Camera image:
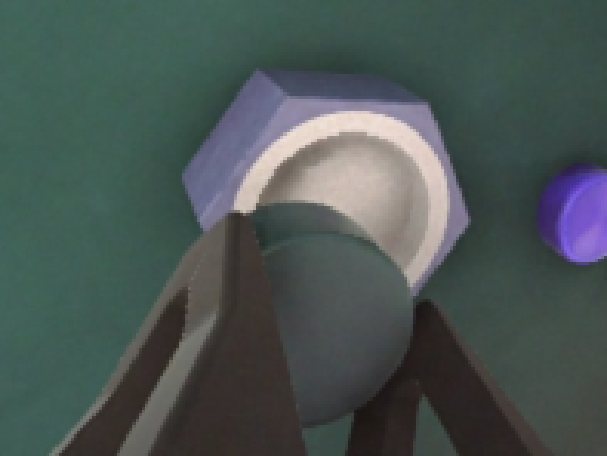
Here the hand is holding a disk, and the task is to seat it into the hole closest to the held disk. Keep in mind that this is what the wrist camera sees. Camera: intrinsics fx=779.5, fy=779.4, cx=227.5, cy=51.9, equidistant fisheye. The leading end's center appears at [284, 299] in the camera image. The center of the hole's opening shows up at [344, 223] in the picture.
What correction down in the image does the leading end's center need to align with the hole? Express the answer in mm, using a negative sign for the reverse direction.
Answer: -4.6
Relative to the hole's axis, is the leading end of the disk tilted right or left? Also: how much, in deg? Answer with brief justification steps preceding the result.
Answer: Leading end at [284, 299]
10 mm back along its center line: [299, 325]
If it were straight, that would be at [298, 326]
The difference has a component of 0.6 px right
At about 5.73 px/mm, that's 0.6 / 5.73 = 0.1 mm
Its tail end leans asin(0.1 / 10) = 1° that way, so its leading end points left
So: 1° left
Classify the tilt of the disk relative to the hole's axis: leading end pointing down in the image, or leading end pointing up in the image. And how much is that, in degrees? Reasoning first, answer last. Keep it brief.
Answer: Leading end at [284, 299]
10 mm back along its center line: [299, 325]
If it were straight, that would be at [298, 326]
The difference has a component of 0.5 px up in the image
At about 5.0 px/mm, that's 0.5 / 5.0 = 0.1 mm
Its tail end leans asin(0.1 / 10) = 1° that way, so its leading end points down in the image
So: 1° down
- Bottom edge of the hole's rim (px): [339, 305]
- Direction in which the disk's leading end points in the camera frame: [-0.20, -0.16, 0.97]
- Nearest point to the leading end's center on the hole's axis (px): [381, 266]
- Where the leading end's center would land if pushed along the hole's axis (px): [257, 251]
